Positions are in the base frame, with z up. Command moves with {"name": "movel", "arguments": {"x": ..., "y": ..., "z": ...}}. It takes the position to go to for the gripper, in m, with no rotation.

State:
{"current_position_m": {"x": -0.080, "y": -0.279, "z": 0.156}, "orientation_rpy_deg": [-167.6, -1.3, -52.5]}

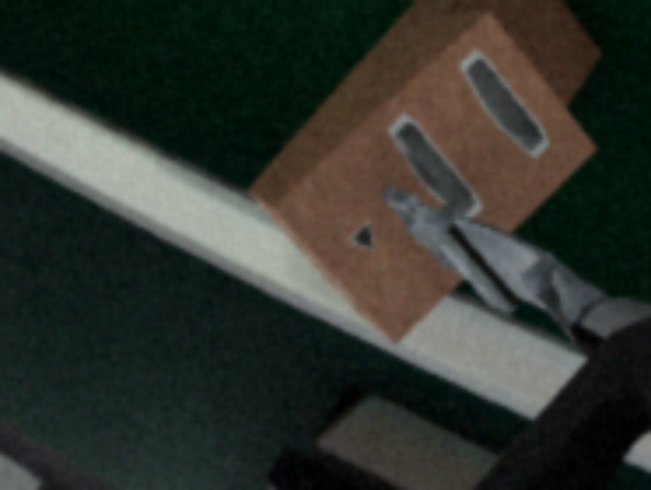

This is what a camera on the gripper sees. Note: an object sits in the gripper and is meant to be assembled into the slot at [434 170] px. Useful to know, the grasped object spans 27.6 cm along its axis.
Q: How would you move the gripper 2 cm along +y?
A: {"name": "movel", "arguments": {"x": -0.080, "y": -0.259, "z": 0.156}}
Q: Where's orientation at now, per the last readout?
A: [-167.6, -1.3, -52.5]
